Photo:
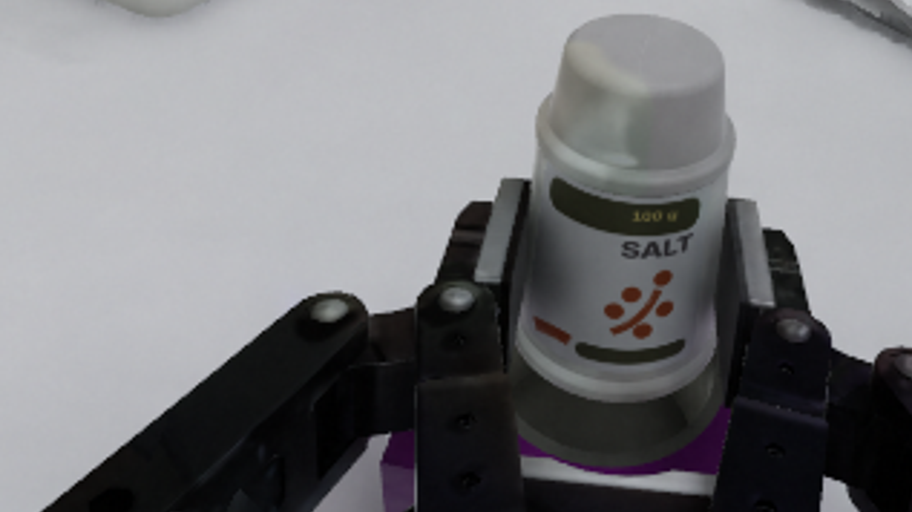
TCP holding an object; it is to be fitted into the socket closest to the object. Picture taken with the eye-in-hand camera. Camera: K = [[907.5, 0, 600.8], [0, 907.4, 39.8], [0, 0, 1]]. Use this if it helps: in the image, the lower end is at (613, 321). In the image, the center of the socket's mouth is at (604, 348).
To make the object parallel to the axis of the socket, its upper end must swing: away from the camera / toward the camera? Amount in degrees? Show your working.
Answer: If it were straight, the object would be seen about 39° from end-on
It's seen about 46° from end-on
Its upper end leans 46 - 39 = 7° away from the camera, so its lower end points toward the camera
Final answer: 7° toward
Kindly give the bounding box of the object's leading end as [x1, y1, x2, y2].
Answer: [509, 253, 716, 405]
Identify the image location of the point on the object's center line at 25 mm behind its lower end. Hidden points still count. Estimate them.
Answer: (624, 229)
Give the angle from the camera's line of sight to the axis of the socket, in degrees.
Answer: 38
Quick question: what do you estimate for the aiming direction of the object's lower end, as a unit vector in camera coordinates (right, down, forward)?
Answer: [-0.08, 0.89, 0.45]
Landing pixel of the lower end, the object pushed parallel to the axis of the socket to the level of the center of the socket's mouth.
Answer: (609, 349)
